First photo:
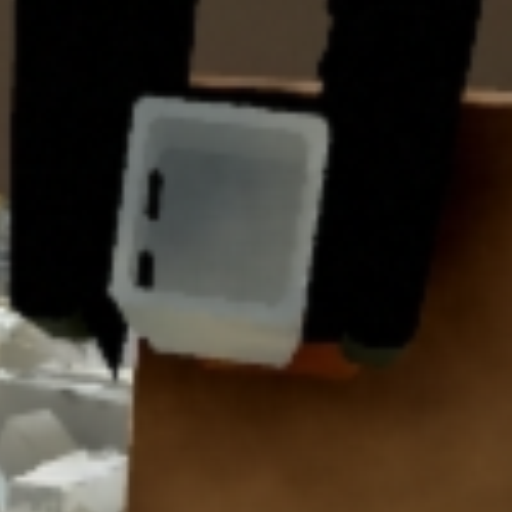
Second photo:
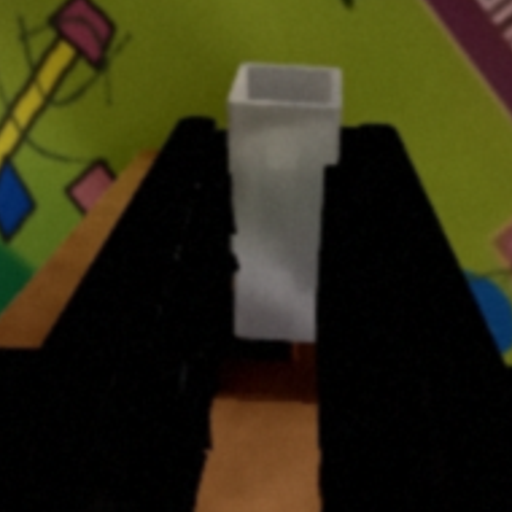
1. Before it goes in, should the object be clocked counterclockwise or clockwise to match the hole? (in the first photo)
counterclockwise
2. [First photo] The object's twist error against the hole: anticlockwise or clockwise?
The twist error is clockwise.
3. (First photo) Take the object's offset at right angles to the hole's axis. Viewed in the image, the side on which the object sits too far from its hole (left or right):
Left
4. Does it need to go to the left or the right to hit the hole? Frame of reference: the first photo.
right
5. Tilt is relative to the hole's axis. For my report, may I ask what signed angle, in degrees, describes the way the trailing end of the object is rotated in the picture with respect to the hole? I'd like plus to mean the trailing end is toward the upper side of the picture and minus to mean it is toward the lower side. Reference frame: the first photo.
+13°
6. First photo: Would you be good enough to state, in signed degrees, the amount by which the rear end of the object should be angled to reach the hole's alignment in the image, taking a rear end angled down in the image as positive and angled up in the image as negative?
+13°
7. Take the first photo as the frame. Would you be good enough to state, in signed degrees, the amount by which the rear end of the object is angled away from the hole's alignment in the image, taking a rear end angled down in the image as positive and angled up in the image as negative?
-13°
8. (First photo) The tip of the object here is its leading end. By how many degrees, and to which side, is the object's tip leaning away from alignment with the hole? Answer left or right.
2 degrees, left
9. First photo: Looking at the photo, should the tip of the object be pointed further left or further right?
It should be pointed further right.
